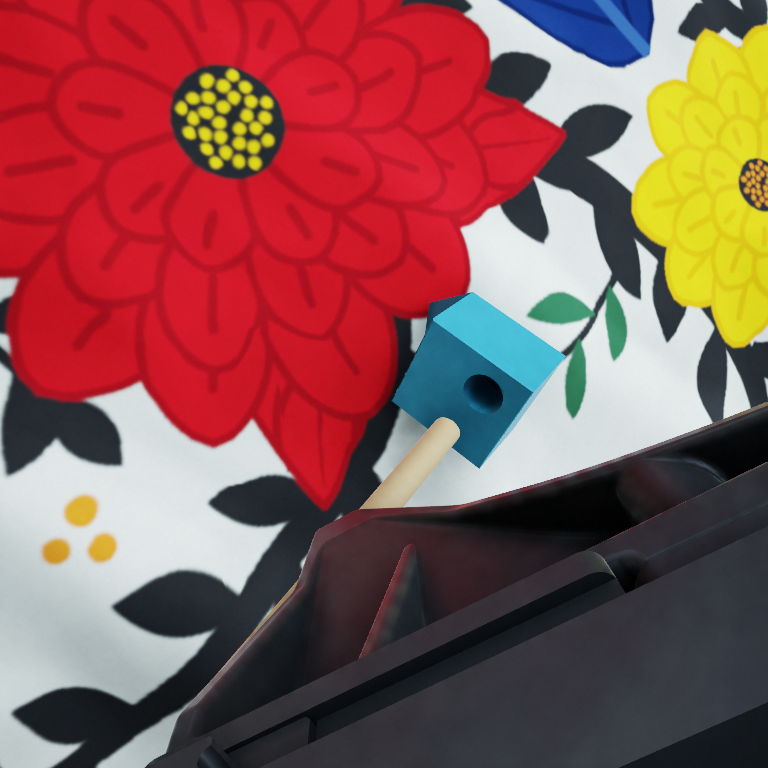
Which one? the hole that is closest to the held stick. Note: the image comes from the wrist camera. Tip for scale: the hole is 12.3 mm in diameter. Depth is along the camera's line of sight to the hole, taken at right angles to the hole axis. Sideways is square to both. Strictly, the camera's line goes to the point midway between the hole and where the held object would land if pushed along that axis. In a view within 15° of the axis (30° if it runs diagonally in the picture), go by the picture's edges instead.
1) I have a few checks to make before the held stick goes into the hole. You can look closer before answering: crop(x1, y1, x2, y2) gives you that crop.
crop(340, 340, 510, 510)
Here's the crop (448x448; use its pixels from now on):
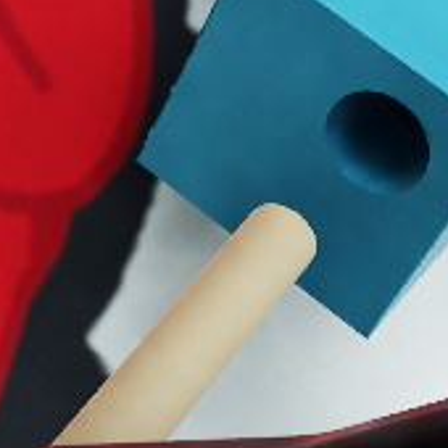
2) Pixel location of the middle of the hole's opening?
(376, 143)
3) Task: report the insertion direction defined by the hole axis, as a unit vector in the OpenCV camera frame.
[0.55, -0.40, 0.74]
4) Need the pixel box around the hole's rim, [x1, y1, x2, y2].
[324, 90, 429, 194]
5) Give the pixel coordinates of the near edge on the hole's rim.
(410, 110)
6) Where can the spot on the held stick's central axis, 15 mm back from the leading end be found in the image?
(209, 323)
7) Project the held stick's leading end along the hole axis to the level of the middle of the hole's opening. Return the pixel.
(350, 168)
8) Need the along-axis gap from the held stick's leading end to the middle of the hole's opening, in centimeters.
1.52
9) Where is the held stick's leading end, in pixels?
(286, 231)
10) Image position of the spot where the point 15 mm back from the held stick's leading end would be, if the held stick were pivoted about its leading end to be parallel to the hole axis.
(213, 301)
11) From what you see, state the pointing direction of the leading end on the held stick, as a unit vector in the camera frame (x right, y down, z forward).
[0.56, -0.56, 0.61]
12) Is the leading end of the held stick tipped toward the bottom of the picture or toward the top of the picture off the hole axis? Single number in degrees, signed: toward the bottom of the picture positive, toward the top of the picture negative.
-5
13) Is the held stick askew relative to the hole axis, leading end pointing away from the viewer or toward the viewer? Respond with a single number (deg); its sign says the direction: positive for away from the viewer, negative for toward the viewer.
-11
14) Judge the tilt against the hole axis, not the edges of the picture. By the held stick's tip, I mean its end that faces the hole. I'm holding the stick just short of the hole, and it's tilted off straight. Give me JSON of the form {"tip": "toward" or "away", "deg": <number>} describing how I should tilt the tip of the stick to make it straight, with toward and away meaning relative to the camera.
{"tip": "away", "deg": 11}
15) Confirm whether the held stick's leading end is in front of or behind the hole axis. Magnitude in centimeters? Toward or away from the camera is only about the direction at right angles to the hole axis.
0.50 cm behind
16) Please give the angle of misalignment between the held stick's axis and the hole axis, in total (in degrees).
12
